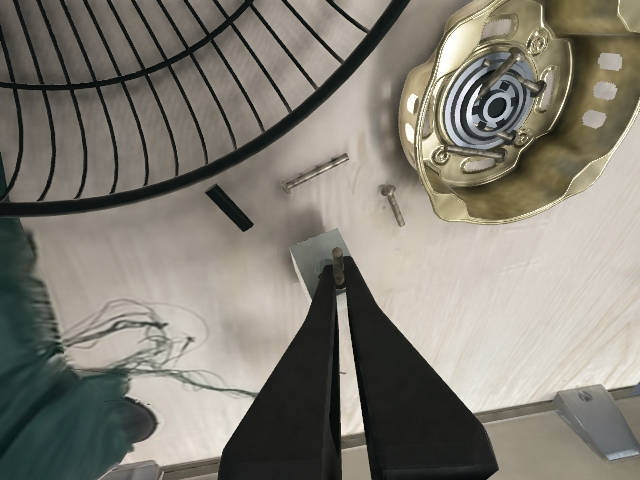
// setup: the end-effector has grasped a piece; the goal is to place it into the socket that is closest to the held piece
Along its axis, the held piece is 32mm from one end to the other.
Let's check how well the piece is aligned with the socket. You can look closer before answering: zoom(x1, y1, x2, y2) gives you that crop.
zoom(280, 240, 380, 340)
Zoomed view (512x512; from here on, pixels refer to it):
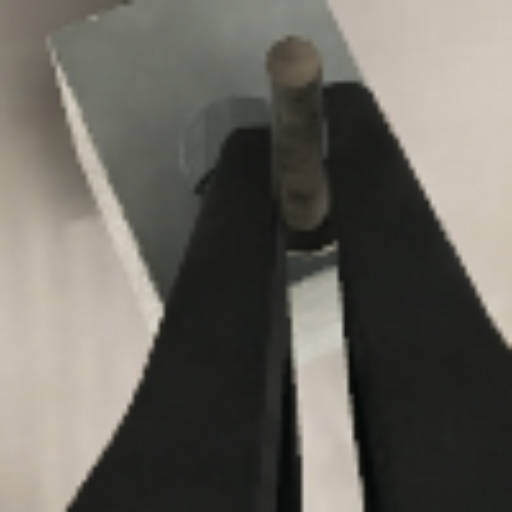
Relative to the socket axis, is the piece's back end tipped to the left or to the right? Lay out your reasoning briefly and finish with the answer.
Leading end at (304,218)
30 mm back along its center line: (294,76)
If it were straight, that would be at (320,90)
The difference has a component of 26.9 px to the left
At about 14.98 px/mm, that's 26.9 / 14.98 = 1.8 mm
Its back end leans asin(1.8 / 30) = 3° that way, so its leading end points to the right
Answer: Left
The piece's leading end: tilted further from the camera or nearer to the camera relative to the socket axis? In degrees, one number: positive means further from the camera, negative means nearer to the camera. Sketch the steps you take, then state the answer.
If it were straight, the piece would be seen about 17° from end-on
It's seen about 18° from end-on
Its back end leans 18 - 17 = 1° further from the camera, so its leading end points nearer to the camera
Answer: -1
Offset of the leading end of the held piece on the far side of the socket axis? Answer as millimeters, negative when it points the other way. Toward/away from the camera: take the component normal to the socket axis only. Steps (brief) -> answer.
Leading end at (304,218), socket at (241,153)
Gap along the axis ≈ 4.1 mm
Pushed straight in, it lands at (302,232)
Its miss has a component of 74.8 px nearer to the camera
Scale that way ≈ 11.22 px/mm
Offset = 74.8 / 11.22 = 6.7 mm
Answer: -6.7
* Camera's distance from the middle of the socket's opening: 15.0 cm
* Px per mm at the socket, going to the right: 11.6
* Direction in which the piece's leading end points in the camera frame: [0.07, 0.43, 0.90]
